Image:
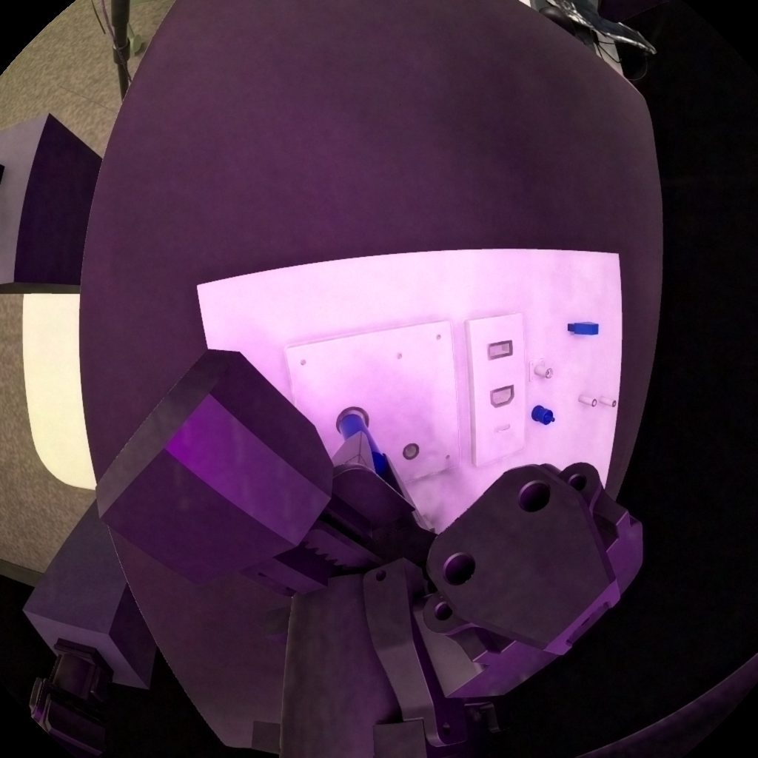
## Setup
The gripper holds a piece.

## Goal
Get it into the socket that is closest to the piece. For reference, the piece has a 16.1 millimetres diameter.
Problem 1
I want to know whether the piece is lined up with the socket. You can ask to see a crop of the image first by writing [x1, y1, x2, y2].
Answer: [310, 360, 410, 460]
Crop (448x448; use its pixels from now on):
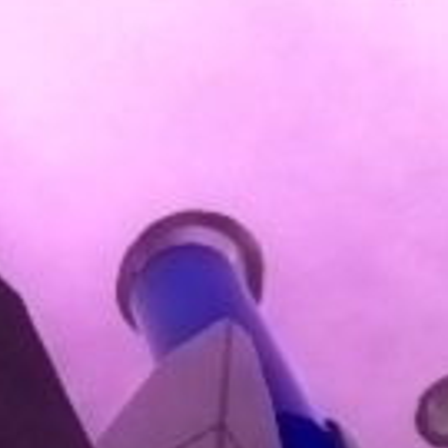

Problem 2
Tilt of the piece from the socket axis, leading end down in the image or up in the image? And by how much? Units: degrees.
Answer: Up, 5 degrees

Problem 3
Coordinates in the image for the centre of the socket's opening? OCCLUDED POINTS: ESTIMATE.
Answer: (190, 283)

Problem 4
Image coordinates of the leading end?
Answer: (185, 294)

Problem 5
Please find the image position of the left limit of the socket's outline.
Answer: (132, 288)

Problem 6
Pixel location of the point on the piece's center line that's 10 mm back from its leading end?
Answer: (200, 324)

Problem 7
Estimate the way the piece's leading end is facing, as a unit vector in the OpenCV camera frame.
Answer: [-0.27, -0.29, 0.92]

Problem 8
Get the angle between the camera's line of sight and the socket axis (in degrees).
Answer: 24 degrees

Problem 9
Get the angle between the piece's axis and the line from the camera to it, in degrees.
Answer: 27 degrees

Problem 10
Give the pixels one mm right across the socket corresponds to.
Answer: 6.8

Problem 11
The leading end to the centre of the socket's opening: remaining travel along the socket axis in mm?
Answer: 4.8 mm

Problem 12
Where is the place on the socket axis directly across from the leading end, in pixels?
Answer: (198, 294)

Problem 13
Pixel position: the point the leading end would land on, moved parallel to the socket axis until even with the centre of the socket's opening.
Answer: (178, 282)
